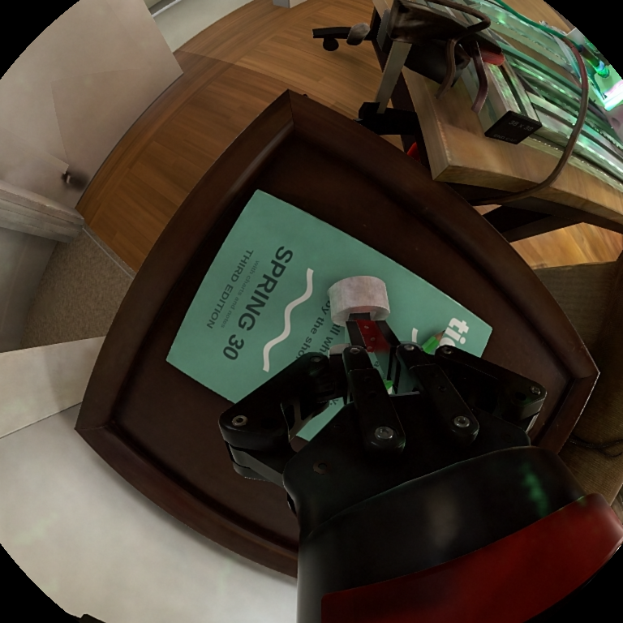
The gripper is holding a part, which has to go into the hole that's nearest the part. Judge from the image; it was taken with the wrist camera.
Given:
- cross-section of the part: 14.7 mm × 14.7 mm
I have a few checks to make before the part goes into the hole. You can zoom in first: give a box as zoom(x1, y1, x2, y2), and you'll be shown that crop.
zoom(320, 270, 420, 370)
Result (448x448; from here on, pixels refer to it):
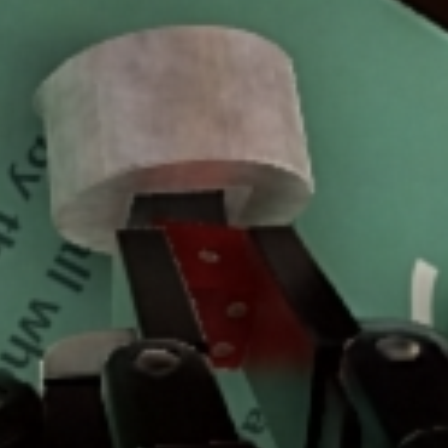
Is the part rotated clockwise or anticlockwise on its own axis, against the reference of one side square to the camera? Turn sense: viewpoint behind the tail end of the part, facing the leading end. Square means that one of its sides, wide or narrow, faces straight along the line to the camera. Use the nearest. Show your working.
Across its leading end, its midline runs from [140, 257] to [235, 266]
Square to the camera, that would run from [140, 273] to [236, 249]
So it's rolled about 25° clockwise
=> clockwise
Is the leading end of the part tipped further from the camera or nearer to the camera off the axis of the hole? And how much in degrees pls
31 deg further
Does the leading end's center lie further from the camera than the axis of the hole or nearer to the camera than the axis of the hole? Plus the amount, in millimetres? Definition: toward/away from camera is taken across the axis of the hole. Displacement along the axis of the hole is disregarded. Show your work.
Leading end at [188, 261], hole at [183, 212]
Gap along the axis ≈ 4.3 mm
Pushed straight in, it lands at [185, 234]
Its miss has a component of 21.5 px further from the camera
Scale that way ≈ 2.39 px/mm
Offset = 21.5 / 2.39 = 9.0 mm
=> 9.0 mm further
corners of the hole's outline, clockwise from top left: [134, 194], [248, 188], [228, 229], [123, 235]
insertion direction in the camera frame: [-0.04, -0.92, 0.39]
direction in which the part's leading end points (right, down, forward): [-0.01, -0.59, 0.81]
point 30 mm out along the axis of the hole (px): [206, 422]
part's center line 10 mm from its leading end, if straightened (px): [195, 327]
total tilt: 31 deg
